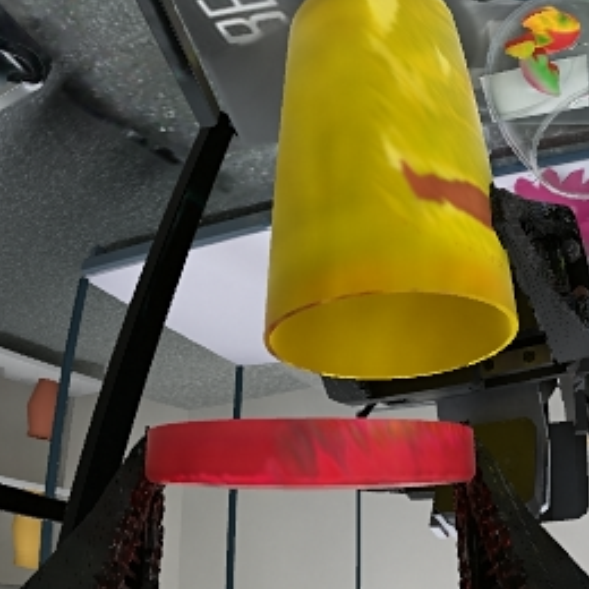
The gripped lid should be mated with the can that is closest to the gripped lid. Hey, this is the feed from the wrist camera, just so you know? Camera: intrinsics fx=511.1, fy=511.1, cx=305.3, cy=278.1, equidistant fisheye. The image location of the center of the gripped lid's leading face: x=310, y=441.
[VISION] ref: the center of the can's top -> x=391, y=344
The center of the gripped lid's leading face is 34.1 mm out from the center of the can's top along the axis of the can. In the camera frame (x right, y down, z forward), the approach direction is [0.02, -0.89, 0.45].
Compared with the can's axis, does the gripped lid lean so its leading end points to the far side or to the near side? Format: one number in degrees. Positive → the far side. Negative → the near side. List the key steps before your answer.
If it were straight, the gripped lid would be seen about 81° from end-on
It's seen about 84° from end-on
Its back end leans 84 - 81 = 3° to the far side, so its leading end points to the near side
Answer: -3

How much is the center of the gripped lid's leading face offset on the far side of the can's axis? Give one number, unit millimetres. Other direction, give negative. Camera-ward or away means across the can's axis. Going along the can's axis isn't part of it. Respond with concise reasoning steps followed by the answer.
Leading end at x=310, y=441, can at x=391, y=344
Gap along the axis ≈ 34.1 mm
Pushed straight on, it lands at x=311, y=326
Its miss has a component of 19.4 px to the near side
Scale that way ≈ 1.13 px/mm
Offset = 19.4 / 1.13 = 17.2 mm
Answer: -17.2
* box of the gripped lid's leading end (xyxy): [148, 418, 472, 454]
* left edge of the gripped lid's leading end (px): x=158, y=439
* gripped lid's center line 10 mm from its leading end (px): x=310, y=477
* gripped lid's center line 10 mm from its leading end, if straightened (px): x=309, y=477
